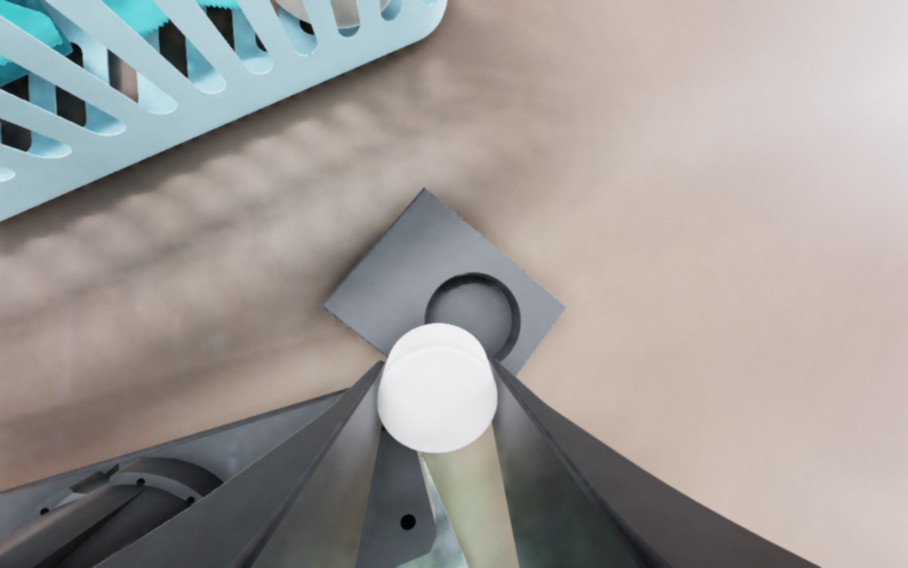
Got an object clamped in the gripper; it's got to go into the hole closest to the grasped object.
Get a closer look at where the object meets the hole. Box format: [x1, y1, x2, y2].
[320, 190, 620, 490]
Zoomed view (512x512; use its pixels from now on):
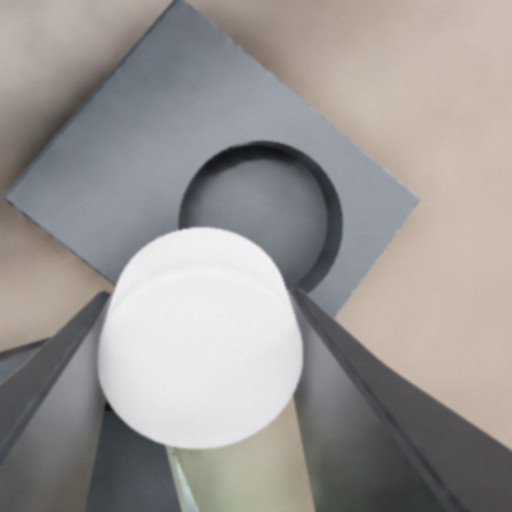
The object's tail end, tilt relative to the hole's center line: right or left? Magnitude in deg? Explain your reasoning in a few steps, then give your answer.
Leading end at (201, 308)
10 mm back along its center line: (201, 334)
If it were straight, that would be at (204, 321)
The difference has a component of 3.0 px left
At about 4.87 px/mm, that's 3.0 / 4.87 = 0.6 mm
Its tail end leans asin(0.6 / 10) = 3° that way, so its leading end points right
Answer: left, 3°
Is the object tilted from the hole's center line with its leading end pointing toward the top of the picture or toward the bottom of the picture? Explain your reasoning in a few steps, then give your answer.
Leading end at (201, 308)
10 mm back along its center line: (201, 334)
If it were straight, that would be at (204, 321)
The difference has a component of 13.6 px toward the bottom of the picture
At about 4.96 px/mm, that's 13.6 / 4.96 = 2.7 mm
Its tail end leans asin(2.7 / 10) = 16° that way, so its leading end points toward the top of the picture
Answer: up
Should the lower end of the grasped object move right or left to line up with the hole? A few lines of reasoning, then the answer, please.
Leading end at (201, 308), hole at (262, 224)
Gap along the axis ≈ 7.8 mm
Pushed straight in, it lands at (198, 300)
Its miss has a component of 63.6 px left
Scale that way ≈ 4.03 px/mm
Offset = 63.6 / 4.03 = 15.8 mm
Answer: right
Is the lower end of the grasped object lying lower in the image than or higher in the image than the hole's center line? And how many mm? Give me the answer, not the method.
lower, 18.2 mm
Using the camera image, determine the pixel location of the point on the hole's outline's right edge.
(343, 223)
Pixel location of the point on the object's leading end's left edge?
(113, 308)
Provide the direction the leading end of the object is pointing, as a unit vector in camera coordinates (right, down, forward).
[-0.06, -0.22, 0.97]
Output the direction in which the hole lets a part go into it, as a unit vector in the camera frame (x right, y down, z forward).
[-0.13, 0.05, 0.99]
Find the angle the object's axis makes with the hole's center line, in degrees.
16°
